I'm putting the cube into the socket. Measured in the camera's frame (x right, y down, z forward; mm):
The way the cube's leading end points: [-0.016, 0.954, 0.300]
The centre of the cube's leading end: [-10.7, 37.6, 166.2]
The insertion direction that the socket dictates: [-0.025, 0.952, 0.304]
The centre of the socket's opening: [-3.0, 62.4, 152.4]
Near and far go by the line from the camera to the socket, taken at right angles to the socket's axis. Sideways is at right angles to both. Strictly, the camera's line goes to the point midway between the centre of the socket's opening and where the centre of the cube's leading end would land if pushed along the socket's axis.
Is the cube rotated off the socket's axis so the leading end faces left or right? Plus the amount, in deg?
0°
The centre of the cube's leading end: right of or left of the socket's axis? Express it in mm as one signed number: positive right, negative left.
-7.5
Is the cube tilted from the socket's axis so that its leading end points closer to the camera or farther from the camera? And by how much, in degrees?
0°
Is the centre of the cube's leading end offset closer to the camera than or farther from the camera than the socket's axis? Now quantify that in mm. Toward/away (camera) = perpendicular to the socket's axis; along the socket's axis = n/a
21.0 mm farther
